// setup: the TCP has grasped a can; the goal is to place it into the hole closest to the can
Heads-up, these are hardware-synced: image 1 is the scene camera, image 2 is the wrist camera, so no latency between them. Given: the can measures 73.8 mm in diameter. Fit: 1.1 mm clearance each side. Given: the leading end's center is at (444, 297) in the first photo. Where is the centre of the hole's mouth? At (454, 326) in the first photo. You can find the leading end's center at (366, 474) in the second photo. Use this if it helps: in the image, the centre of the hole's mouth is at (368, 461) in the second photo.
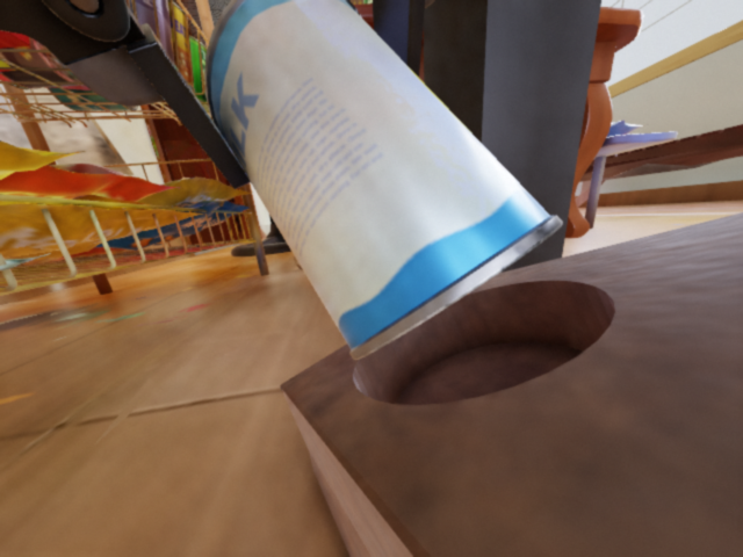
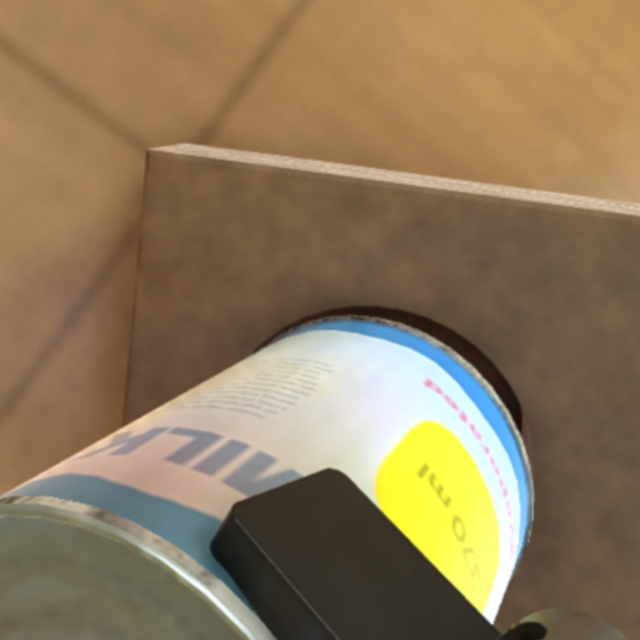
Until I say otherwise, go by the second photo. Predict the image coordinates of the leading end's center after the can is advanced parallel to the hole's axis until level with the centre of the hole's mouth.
(369, 456)
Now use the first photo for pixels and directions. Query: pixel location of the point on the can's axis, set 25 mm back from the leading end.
(403, 241)
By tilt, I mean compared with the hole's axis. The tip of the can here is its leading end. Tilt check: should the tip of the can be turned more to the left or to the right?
left
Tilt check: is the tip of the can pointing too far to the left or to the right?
right
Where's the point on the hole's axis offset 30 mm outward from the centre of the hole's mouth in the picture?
(418, 246)
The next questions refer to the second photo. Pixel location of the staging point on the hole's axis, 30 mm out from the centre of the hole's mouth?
(357, 522)
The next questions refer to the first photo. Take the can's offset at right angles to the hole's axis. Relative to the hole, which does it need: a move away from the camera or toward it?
toward
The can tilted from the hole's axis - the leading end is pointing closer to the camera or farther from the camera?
closer
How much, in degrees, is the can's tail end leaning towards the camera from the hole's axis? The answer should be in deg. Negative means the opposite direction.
-9
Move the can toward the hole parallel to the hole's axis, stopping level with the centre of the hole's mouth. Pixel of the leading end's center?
(456, 324)
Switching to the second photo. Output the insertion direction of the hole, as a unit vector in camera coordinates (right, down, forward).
[0.17, -0.15, 0.97]
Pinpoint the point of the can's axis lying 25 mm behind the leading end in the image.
(323, 523)
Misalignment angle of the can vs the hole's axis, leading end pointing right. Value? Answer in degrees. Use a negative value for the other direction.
15
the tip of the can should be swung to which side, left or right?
left
